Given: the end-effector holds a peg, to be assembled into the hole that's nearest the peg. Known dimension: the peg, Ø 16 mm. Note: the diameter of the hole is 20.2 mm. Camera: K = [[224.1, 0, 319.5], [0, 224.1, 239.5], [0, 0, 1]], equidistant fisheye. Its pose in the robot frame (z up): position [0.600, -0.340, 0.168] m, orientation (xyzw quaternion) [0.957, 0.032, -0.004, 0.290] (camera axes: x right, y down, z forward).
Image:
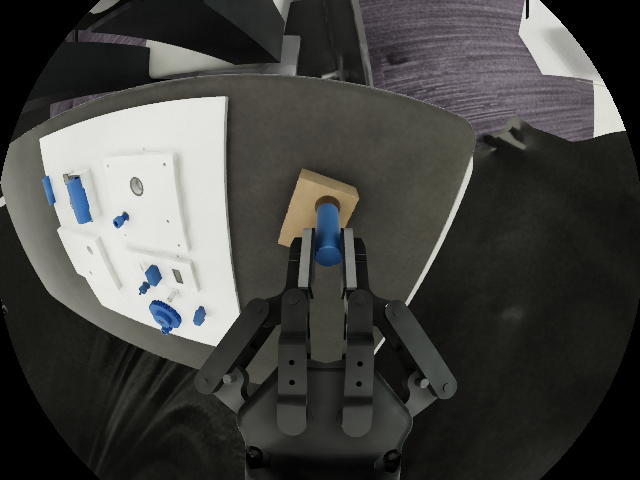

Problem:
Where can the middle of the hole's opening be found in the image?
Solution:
x=327, y=207
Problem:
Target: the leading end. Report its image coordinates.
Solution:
x=327, y=211
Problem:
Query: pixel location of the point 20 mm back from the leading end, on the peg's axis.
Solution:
x=327, y=227
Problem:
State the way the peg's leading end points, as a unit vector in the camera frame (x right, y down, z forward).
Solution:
[0.02, -0.62, 0.78]
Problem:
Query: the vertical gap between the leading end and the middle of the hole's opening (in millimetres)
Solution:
7.6
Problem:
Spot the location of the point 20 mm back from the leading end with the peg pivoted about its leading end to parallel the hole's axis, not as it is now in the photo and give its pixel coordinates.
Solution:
x=327, y=225
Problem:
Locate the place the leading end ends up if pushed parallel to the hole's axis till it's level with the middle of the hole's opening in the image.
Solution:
x=327, y=207
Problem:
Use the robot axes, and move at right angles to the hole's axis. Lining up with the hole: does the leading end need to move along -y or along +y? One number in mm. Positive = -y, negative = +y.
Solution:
-0.1
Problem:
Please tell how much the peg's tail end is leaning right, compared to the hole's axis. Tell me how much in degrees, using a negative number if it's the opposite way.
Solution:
+1
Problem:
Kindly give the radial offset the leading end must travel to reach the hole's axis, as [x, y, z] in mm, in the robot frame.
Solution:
[0.1, 0.1, 0.0]
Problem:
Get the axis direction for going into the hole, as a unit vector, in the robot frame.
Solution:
[0.00, 0.00, -1.00]
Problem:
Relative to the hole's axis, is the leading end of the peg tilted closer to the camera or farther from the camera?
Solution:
Closer
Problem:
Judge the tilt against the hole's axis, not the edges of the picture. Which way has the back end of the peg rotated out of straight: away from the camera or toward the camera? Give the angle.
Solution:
Away from the camera, 5°
